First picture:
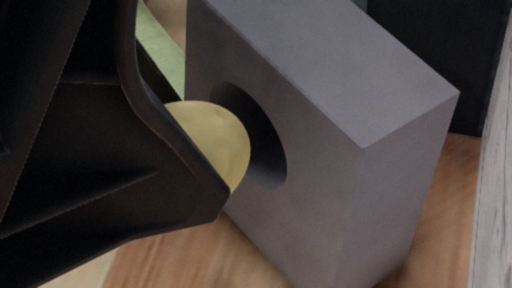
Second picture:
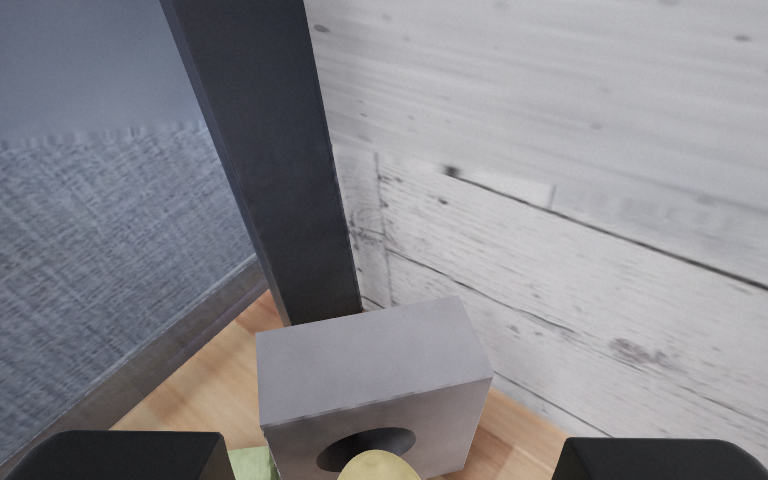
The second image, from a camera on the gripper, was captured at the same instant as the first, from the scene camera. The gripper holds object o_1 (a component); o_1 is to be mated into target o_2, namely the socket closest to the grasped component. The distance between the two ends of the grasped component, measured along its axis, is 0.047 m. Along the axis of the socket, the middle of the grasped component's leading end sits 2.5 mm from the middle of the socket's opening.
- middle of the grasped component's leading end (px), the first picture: [240, 129]
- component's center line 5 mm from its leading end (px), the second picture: [370, 468]
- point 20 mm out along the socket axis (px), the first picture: [190, 166]
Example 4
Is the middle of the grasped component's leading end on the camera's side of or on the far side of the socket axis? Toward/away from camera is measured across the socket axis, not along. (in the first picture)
camera's side
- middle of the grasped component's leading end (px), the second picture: [367, 453]
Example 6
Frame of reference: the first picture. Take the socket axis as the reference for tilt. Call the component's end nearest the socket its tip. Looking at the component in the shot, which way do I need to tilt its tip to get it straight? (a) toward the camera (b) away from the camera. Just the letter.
a
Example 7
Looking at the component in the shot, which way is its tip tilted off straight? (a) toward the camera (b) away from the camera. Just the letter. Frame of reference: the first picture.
b
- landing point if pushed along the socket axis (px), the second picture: [366, 446]
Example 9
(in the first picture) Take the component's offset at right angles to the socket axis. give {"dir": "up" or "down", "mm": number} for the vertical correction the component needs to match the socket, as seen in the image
{"dir": "down", "mm": 2.5}
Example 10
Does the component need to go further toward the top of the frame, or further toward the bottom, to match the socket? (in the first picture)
Further toward the bottom
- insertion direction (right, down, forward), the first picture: [0.78, -0.43, 0.45]
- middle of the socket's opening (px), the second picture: [367, 451]
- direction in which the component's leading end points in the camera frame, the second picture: [-0.24, -0.63, 0.74]
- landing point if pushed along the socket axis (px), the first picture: [247, 126]
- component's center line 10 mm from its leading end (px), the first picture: [212, 143]
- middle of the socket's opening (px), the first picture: [246, 136]
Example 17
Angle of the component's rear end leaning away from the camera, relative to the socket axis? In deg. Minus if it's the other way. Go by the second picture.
-3
